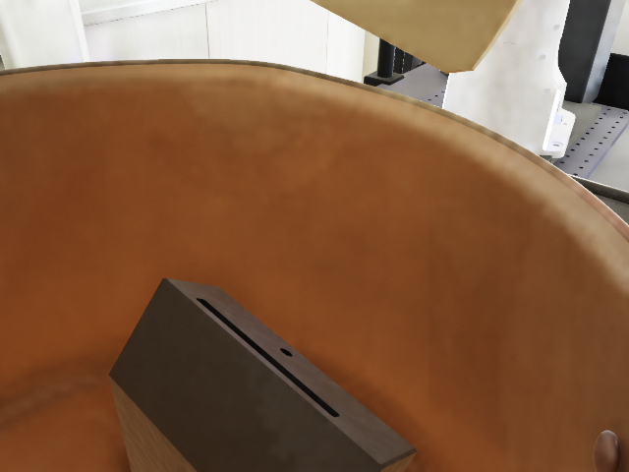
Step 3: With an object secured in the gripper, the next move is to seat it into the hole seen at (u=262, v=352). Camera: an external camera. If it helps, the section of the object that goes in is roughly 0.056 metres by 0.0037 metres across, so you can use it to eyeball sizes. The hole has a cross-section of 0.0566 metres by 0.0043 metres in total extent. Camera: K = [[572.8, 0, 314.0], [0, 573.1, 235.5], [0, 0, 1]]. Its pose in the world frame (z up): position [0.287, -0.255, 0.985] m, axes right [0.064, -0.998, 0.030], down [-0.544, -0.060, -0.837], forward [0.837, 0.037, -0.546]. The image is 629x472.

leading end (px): [369, 32]
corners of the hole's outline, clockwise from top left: [194, 297], [203, 299], [341, 415], [333, 417]
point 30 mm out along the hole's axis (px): [316, 261]
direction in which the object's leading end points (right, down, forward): [-0.48, 0.83, 0.29]
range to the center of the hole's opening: 16.5 cm
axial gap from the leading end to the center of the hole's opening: 85 mm
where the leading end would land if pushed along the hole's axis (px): [191, 341]
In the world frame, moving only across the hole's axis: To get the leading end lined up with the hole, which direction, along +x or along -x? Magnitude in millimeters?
+x, 14 mm
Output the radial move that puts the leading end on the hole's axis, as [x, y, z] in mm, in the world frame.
[14.2, -15.3, -16.4]
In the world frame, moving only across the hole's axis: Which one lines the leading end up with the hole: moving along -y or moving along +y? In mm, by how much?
-y, 15 mm
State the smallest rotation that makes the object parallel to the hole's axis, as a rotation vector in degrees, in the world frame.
[3, 10, 4]
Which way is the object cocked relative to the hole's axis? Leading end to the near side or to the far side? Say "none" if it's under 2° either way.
far side
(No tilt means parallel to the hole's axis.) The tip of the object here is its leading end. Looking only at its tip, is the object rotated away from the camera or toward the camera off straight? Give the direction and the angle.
Away from the camera, 11°
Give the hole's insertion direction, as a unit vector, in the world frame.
[-0.42, 0.46, -0.79]
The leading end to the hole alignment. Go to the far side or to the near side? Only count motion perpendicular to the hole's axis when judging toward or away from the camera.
far side
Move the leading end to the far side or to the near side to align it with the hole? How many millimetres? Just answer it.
far side, 20 mm
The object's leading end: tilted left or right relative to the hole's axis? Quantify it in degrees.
right, 1°
